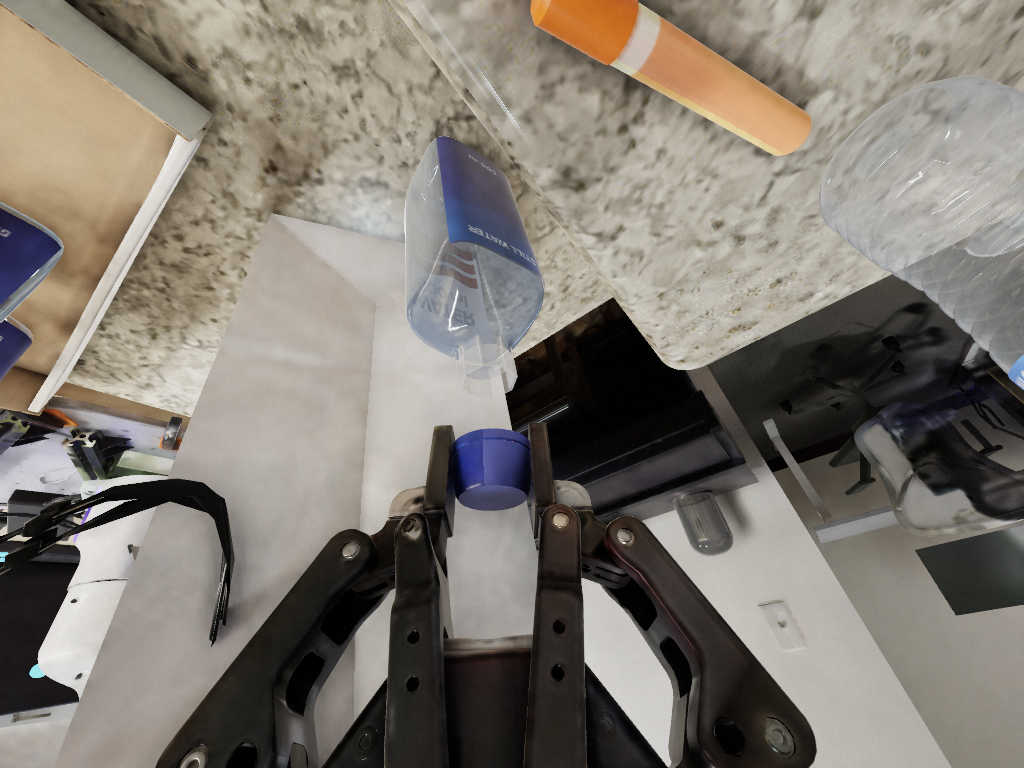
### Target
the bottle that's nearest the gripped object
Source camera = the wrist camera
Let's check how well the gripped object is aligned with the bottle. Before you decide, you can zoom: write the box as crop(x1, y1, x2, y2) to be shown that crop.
crop(380, 350, 590, 560)
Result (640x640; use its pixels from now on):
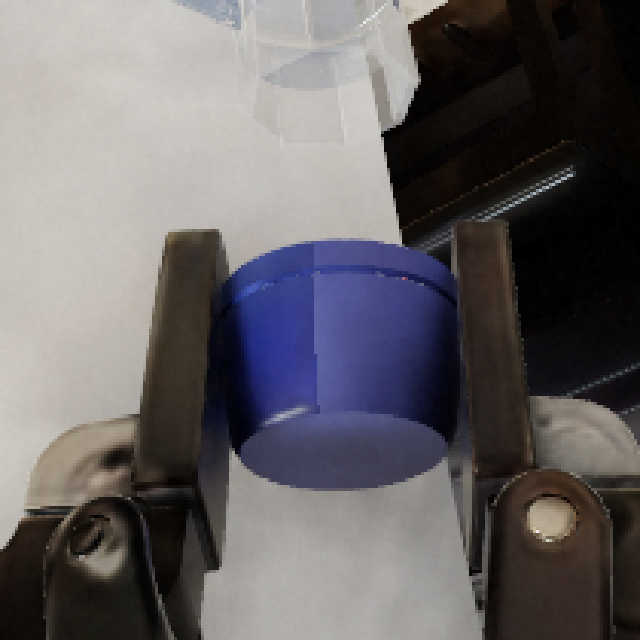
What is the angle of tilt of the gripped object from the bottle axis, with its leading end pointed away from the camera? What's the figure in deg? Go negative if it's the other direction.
1
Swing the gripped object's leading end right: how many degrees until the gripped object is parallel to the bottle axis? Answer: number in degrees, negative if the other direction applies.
-6
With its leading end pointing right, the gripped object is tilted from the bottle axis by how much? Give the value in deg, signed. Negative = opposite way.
6
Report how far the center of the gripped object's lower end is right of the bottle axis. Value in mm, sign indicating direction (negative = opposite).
-2.4
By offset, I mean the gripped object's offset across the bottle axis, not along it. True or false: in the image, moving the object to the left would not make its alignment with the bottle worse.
False
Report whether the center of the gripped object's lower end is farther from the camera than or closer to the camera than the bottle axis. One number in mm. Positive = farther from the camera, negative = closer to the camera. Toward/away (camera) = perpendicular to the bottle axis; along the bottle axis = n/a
4.0
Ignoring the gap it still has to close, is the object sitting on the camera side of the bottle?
No
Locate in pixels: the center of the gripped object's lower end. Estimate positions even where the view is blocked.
[341, 294]
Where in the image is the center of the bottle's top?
[330, 100]
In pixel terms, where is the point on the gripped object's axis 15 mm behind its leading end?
[342, 402]
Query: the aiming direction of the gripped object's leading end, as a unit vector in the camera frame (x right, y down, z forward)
[-0.05, -0.79, 0.61]
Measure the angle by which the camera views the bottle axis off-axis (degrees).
53
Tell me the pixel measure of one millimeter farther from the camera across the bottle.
4.2
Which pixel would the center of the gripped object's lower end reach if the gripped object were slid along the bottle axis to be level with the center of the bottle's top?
[316, 118]
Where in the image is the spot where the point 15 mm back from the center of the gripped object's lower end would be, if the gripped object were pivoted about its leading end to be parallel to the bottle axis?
[356, 402]
